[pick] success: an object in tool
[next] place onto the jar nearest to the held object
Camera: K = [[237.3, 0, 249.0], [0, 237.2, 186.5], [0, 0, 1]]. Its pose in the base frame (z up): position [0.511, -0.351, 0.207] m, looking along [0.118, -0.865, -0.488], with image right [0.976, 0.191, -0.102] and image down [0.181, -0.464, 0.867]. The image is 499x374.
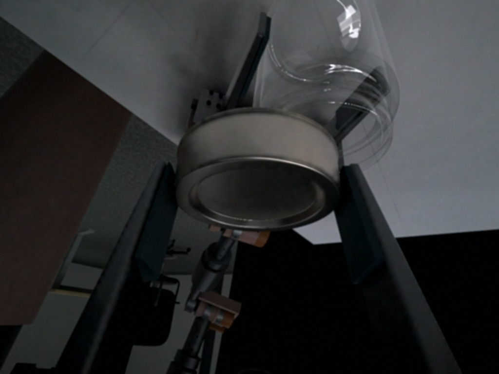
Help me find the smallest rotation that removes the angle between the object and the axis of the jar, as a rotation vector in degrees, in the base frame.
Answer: [1, -4, 0]
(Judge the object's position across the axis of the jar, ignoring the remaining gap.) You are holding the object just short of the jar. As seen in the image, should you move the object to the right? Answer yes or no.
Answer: Yes
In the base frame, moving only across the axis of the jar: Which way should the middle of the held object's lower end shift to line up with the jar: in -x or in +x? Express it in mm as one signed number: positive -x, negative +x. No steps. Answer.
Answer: -31
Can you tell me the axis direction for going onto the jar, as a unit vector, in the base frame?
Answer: [0.00, 0.00, -1.00]
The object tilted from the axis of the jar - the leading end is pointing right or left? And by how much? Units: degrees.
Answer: left, 4°
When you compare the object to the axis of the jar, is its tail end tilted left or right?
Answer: right
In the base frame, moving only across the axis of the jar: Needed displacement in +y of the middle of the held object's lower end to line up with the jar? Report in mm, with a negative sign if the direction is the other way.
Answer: 6
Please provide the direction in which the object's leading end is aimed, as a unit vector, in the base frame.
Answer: [-0.07, -0.01, -1.00]
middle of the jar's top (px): [322, 150]
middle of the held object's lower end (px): [256, 166]
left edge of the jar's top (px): [261, 150]
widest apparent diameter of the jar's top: 132 px
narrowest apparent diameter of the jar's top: 79 px
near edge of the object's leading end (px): [245, 106]
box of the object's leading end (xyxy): [177, 105, 338, 200]
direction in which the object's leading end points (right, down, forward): [0.03, -0.87, 0.49]
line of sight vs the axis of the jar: 52°
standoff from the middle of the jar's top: 13 mm
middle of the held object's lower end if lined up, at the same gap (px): [324, 172]
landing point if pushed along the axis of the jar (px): [258, 145]
